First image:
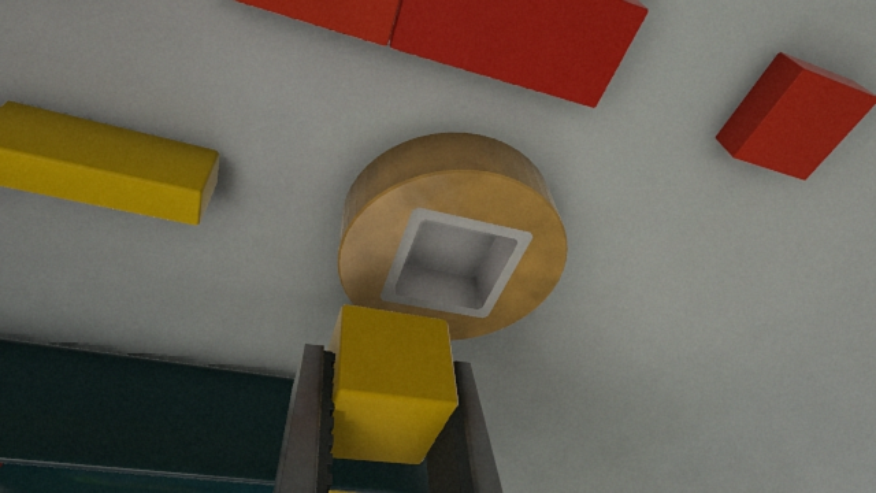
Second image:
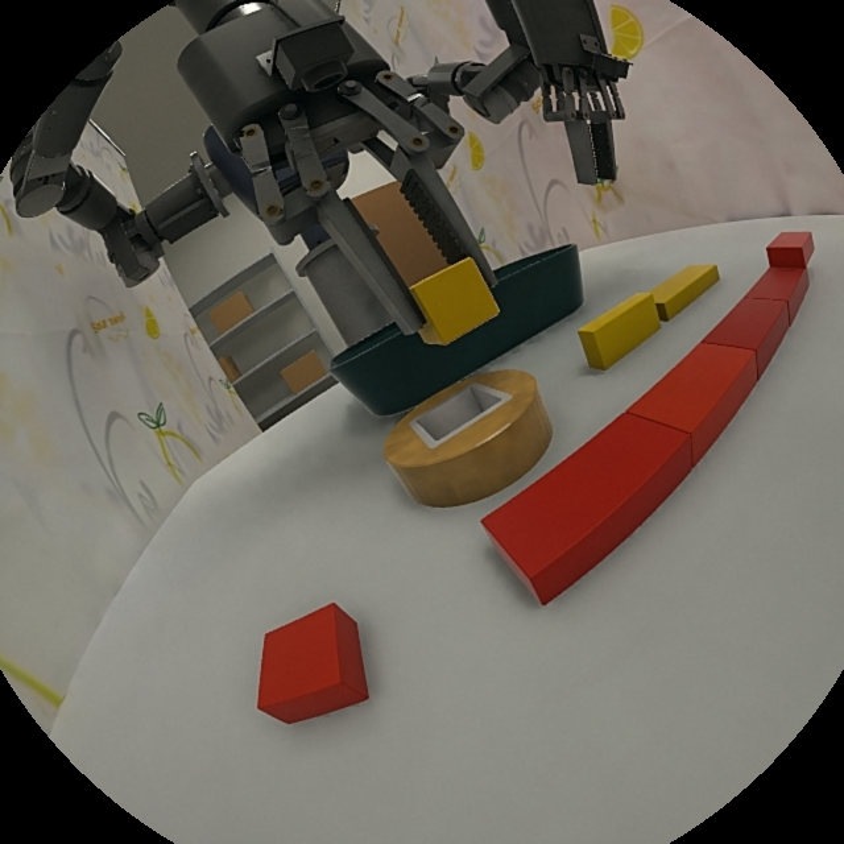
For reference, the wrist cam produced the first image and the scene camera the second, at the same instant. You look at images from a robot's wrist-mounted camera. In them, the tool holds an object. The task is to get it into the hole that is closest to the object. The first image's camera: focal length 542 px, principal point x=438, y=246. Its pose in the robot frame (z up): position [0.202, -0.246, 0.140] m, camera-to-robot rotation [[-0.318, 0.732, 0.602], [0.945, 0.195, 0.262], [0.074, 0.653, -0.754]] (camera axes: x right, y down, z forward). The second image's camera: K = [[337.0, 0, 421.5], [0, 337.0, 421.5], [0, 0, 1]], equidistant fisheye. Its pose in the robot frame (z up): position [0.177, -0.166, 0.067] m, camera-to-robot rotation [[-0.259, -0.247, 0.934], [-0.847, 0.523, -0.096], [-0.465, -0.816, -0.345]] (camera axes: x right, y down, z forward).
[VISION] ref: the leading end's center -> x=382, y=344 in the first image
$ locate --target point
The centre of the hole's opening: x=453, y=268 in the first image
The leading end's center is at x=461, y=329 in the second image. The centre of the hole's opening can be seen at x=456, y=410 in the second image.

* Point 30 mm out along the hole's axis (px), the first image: x=464, y=341
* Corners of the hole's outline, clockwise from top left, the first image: x=421, y=218, x=519, y=240, x=480, y=310, x=392, y=294
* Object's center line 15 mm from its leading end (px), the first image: x=383, y=390
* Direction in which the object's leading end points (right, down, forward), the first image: [-0.09, -0.66, 0.74]
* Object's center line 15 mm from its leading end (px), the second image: x=445, y=299
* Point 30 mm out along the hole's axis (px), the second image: x=423, y=349
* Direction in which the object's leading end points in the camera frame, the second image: [0.48, 0.81, 0.34]
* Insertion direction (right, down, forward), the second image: [0.46, 0.82, 0.34]
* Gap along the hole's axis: 28.3 mm
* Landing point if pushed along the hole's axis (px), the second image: x=487, y=383
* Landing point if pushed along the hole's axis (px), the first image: x=382, y=274
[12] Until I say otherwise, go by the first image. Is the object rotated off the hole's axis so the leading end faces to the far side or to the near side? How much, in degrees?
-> Near side, 1°
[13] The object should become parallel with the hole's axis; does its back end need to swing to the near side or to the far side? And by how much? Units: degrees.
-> Near side, 1°
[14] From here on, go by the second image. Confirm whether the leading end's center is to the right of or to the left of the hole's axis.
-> Right
